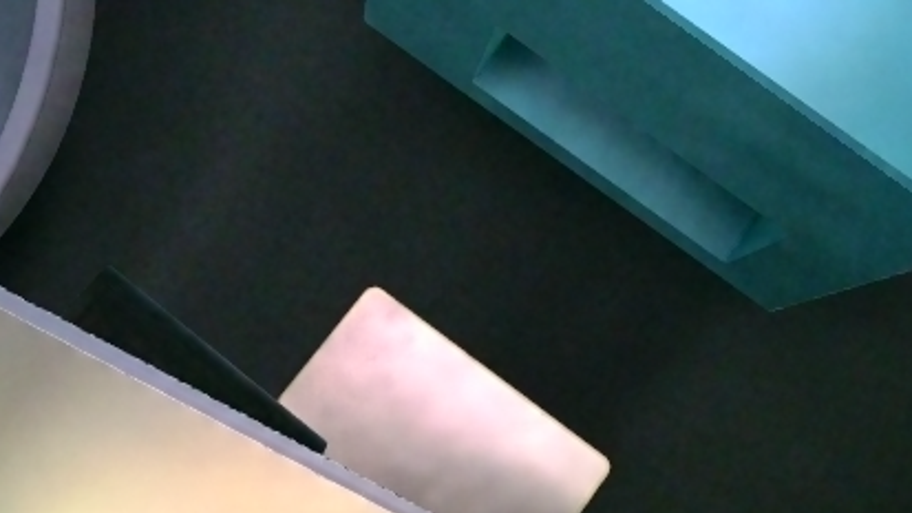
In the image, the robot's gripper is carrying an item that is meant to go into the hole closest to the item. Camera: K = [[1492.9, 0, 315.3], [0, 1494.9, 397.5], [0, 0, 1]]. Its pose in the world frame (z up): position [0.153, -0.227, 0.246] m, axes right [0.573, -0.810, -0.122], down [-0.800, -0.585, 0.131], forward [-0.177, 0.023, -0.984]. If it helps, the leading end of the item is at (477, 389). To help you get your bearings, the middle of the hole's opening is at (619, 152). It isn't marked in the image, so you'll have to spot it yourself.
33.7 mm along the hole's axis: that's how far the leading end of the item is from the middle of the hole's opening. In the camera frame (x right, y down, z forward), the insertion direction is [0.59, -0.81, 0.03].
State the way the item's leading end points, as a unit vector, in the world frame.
[0.92, -0.04, -0.38]
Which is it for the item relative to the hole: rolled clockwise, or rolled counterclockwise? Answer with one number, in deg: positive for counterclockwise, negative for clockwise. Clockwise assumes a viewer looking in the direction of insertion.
2
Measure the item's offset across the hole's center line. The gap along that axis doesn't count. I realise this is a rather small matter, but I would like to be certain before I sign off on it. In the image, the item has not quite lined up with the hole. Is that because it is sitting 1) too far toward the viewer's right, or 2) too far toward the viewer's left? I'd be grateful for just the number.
1
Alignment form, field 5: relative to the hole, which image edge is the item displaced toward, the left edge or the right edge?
Right edge
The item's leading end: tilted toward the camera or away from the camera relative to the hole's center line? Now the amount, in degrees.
11 deg away
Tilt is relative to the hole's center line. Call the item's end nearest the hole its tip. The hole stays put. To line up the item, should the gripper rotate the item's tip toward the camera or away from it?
Rotate the tip 11° toward the camera.
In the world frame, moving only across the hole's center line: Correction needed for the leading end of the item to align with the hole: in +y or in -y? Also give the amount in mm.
2.8 mm +y
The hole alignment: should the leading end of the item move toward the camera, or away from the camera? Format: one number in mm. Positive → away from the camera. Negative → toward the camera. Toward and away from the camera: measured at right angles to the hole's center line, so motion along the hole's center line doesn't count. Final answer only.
-0.2
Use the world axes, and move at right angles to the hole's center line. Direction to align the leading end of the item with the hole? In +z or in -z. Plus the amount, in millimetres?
0.1 mm +z
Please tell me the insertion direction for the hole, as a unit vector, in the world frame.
[0.98, 0.00, -0.20]
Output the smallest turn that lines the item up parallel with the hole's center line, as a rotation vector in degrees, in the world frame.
[0, -11, 2]
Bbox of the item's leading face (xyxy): [353, 278, 616, 489]
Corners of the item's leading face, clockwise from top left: (374, 278), (616, 463), (569, 489), (353, 323)
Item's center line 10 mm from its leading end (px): (428, 452)
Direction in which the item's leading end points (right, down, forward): [0.61, -0.77, 0.21]
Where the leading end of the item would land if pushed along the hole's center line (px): (637, 166)
